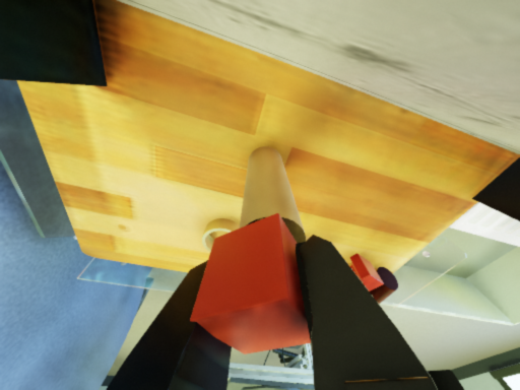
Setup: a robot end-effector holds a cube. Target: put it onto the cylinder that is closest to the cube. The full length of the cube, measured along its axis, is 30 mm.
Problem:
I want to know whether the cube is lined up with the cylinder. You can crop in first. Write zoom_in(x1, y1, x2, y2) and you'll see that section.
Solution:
zoom_in(170, 160, 370, 360)
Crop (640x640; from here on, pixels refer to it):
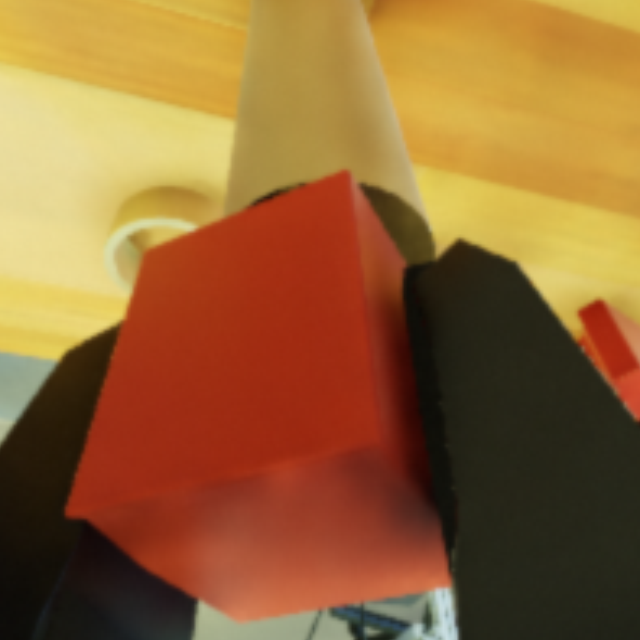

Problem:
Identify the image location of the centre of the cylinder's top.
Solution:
(326, 264)

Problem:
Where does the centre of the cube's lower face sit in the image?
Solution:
(295, 280)

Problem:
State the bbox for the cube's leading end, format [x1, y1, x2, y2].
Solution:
[143, 164, 436, 366]

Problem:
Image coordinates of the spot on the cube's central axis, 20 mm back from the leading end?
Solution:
(295, 433)

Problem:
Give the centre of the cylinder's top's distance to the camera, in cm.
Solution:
7.7 cm

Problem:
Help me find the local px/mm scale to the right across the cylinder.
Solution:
7.5

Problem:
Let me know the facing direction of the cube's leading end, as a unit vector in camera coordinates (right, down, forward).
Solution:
[0.01, -0.55, 0.84]

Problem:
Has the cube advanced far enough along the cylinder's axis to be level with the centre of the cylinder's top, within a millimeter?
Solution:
yes

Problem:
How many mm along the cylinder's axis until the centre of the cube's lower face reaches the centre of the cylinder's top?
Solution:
0.5 mm

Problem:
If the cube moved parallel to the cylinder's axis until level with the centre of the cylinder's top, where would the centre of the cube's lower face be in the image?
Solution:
(295, 277)

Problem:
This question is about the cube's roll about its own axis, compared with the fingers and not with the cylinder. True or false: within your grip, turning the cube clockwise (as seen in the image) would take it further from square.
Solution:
False

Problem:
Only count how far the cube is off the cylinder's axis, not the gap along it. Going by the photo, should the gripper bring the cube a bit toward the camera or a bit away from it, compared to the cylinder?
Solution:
A bit toward the camera, 2.3 mm.

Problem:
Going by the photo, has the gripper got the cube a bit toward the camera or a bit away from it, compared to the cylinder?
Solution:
A bit away from the camera, 2.3 mm.

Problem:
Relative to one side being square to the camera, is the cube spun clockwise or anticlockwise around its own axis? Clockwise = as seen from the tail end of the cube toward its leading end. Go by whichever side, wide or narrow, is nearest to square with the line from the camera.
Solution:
anticlockwise

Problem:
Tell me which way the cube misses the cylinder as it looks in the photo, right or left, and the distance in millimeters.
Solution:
Left, 4.2 millimeters
